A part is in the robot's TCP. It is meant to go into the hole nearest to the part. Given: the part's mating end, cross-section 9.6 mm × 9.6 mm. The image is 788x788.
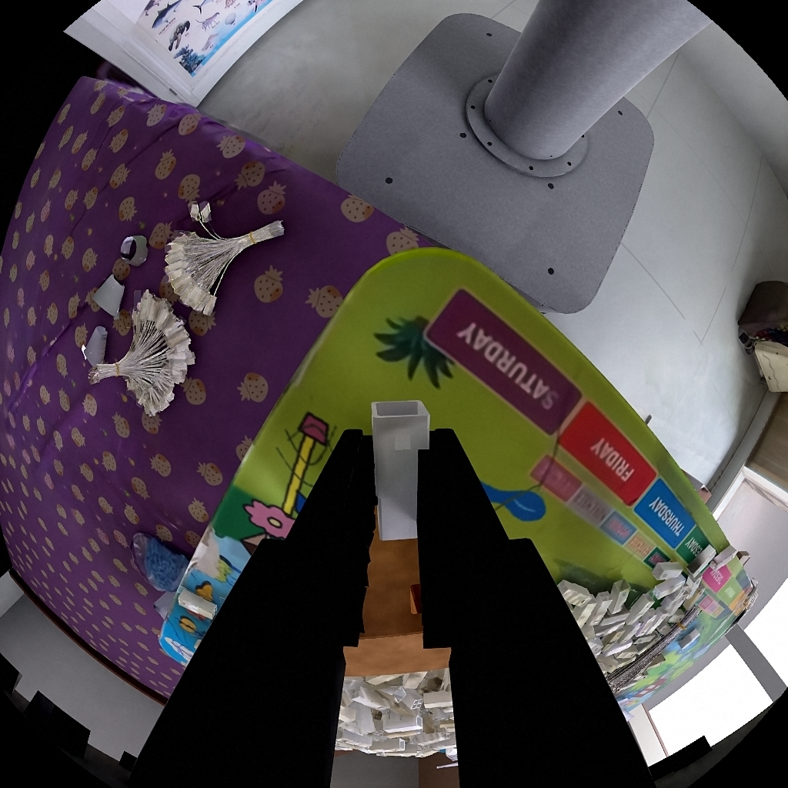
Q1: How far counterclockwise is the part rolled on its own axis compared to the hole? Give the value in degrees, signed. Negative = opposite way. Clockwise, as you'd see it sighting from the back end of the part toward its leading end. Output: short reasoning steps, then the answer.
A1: Across its leading end, its midline runs from (378, 527) to (420, 524)
Matched to the hole, that would run from (378, 526) to (420, 526)
So it's rolled about 6° counterclockwise
So: 6
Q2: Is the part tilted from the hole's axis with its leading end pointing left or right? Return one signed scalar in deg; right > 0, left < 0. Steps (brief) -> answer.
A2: Leading end at (399, 526)
20 mm back along its center line: (399, 439)
If it were straight, that would be at (378, 440)
The difference has a component of 20.0 px right
At about 5.4 px/mm, that's 20.0 / 5.4 = 3.7 mm
Its back end leans asin(3.7 / 20) = 11° that way, so its leading end points left
So: -11
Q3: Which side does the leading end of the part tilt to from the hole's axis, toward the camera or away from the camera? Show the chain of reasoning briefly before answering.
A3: If it were straight, the part would be seen about 54° from end-on
It's seen about 53° from end-on
Its back end leans 54 - 53 = 1° toward the camera, so its leading end points away from the camera
So: Away
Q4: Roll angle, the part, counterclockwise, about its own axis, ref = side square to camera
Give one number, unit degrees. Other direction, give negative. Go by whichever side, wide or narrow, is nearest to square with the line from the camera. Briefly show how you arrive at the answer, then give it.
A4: Across its leading end, its midline runs from (378, 527) to (420, 524)
Square to the camera, that would run from (378, 526) to (420, 526)
So it's rolled about 6° counterclockwise
So: 6
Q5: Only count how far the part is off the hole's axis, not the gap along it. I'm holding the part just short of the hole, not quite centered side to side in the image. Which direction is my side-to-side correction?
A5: Rightward.
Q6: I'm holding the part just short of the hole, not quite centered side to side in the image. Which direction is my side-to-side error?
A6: Leftward.
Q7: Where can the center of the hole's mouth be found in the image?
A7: (430, 596)
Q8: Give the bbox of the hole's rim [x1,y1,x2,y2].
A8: [409, 578, 453, 614]
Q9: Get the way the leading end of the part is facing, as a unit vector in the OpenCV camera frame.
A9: [0.01, 0.97, 0.25]
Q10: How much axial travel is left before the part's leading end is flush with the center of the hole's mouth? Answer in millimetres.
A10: 24.2 mm
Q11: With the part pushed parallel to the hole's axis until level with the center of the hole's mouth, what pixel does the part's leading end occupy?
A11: (418, 599)
